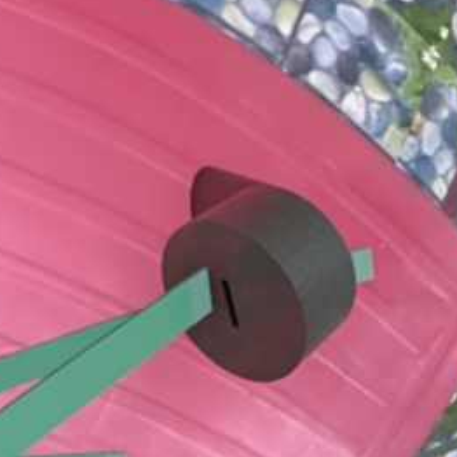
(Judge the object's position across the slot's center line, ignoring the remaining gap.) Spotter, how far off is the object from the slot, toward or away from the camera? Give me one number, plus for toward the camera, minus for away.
+2.6 mm

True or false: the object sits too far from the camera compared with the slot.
False

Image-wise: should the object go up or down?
Down

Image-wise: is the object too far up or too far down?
Too far up

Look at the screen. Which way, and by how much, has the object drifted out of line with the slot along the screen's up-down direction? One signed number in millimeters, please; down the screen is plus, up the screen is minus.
-9.4 mm

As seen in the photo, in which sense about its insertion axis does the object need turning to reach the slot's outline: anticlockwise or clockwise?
anticlockwise

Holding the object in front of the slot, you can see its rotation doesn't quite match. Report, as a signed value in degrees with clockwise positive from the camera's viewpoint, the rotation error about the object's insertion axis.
+9 degrees

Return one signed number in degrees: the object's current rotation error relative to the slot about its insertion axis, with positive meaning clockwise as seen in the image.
9
